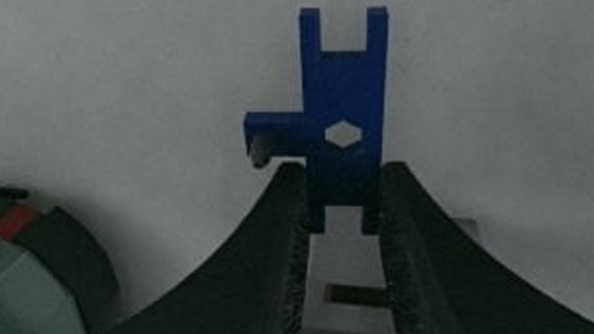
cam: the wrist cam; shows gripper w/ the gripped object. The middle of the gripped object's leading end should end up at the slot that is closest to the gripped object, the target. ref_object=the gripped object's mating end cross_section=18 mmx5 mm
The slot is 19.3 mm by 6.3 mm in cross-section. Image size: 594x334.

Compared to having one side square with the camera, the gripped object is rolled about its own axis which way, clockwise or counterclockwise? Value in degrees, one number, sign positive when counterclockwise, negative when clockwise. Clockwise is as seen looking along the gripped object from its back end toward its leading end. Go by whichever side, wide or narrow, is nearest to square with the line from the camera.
+1

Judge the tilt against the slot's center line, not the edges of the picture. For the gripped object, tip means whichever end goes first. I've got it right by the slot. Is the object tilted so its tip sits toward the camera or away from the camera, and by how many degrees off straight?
Tip away from the camera, 11°

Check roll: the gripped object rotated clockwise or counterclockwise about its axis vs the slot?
counterclockwise

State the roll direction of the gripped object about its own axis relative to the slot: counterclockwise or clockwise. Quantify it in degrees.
5° counterclockwise

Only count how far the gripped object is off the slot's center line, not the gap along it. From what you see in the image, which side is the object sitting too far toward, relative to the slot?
The left

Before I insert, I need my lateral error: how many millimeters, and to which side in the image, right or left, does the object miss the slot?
6 mm, left

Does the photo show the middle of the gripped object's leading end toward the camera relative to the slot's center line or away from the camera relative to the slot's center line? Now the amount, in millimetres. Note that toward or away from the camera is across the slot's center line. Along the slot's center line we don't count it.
3 mm away

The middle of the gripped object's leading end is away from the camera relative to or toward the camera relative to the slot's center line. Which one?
away

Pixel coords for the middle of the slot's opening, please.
(365, 296)

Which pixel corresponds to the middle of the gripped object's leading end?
(343, 228)

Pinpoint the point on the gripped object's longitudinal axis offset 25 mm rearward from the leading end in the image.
(343, 154)

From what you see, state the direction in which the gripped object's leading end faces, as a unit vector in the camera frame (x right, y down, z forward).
[0.04, 0.87, 0.50]

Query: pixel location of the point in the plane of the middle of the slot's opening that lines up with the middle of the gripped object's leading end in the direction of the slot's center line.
(342, 286)

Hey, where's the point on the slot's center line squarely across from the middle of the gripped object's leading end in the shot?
(367, 237)

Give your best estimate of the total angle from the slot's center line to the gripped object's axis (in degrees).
11
